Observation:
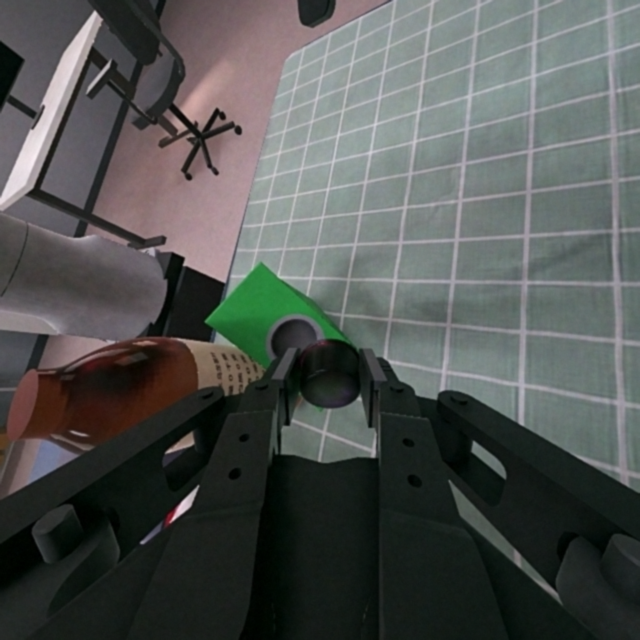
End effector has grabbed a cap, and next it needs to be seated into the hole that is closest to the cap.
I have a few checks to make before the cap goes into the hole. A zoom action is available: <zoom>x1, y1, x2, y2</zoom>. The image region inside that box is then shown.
<zoom>230, 270, 380, 420</zoom>
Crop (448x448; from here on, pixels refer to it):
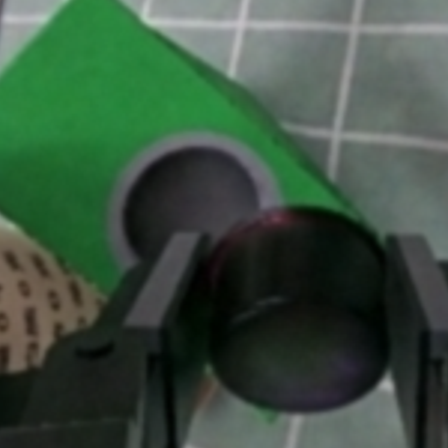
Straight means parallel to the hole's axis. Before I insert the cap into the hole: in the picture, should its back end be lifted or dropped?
Lifted
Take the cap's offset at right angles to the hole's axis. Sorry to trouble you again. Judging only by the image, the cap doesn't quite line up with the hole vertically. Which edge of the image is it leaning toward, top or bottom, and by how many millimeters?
Bottom, 4 mm
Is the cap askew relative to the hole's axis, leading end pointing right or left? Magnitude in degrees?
13 deg right
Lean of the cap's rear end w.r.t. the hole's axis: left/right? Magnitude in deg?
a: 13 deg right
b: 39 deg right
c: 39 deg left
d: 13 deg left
d
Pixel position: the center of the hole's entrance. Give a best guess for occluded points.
(198, 220)
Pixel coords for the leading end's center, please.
(297, 271)
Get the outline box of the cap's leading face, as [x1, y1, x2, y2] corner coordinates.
[209, 203, 387, 328]
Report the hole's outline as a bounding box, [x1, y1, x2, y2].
[122, 146, 269, 293]
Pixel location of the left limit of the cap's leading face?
(208, 261)
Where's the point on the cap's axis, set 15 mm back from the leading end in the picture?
(298, 336)
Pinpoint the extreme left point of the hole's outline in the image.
(121, 223)
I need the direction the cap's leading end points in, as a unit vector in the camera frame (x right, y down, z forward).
[0.03, -0.59, 0.81]
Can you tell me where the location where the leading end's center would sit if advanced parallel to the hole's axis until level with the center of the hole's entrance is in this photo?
(256, 232)
